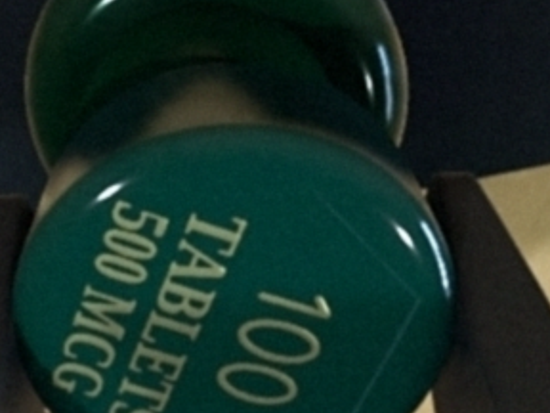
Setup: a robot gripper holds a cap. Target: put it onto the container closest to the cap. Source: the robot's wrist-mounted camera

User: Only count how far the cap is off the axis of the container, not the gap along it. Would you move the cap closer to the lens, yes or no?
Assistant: Yes
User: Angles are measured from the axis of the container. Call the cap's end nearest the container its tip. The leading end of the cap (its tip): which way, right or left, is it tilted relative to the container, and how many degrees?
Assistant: Left, 4°
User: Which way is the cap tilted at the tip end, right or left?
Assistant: Left
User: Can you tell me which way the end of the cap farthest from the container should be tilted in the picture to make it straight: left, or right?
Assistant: Left
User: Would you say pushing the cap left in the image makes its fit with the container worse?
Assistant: No
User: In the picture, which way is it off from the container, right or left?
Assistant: right
